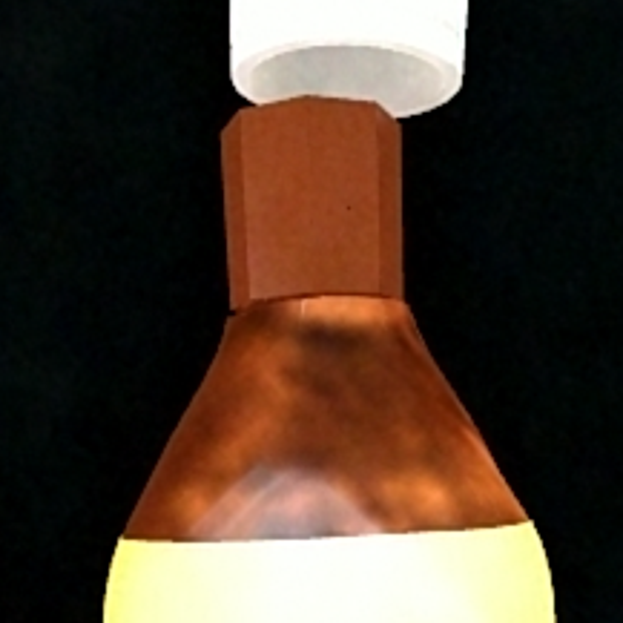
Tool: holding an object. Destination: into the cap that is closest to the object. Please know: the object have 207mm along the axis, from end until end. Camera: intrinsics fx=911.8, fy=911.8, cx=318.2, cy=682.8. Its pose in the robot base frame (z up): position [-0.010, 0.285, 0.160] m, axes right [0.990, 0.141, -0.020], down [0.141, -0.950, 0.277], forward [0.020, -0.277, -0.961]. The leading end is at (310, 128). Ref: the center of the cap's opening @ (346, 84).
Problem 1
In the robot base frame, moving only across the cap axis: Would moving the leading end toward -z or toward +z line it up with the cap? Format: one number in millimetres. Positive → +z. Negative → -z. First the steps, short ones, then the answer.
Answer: Move to the right ≈ 4.5 mm, along [0.99, 0.12, -0.02]
Move further from the camera ≈ -2.0 mm, along [-0.02, -0.02, -1.00]
z: 4.5 × -0.02 + -2.0 × -1.0 = 1.9 mm
Answer: 1.9
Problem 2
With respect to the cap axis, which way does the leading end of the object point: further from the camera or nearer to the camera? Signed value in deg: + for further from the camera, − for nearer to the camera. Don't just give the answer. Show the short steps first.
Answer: If it were straight, the object would be seen about 74° from end-on
It's seen about 73° from end-on
Its tail end leans 74 - 73 = 1° nearer to the camera, so its leading end points further from the camera
Answer: 1
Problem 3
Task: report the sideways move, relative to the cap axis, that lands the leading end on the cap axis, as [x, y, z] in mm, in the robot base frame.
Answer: [4.5, 0.6, 1.9]
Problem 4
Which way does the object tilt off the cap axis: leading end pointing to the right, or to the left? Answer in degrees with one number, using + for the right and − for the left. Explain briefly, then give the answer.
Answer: Leading end at (310, 128)
50 mm back along its center line: (325, 517)
If it were straight, that would be at (303, 517)
The difference has a component of 21.5 px to the right
At about 6.93 px/mm, that's 21.5 / 6.93 = 3.1 mm
Its tail end leans asin(3.1 / 50) = 4° that way, so its leading end points to the left
Answer: -4
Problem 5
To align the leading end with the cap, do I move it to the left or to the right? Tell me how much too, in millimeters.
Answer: Right, 4.5 mm
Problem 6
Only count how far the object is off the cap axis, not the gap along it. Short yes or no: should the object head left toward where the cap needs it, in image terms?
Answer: No
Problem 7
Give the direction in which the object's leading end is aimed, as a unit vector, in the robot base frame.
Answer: [-0.18, 0.98, -0.03]
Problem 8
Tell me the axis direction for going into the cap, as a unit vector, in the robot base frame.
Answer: [-0.12, 0.99, -0.01]
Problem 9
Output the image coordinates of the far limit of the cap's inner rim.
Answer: (343, 117)
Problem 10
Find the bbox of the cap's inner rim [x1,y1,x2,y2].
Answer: [248, 45, 443, 116]
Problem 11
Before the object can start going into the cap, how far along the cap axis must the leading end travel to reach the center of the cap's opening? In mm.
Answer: 4.5 mm
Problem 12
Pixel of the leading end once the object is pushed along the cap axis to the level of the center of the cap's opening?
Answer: (310, 89)
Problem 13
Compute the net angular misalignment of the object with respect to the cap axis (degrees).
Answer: 4°
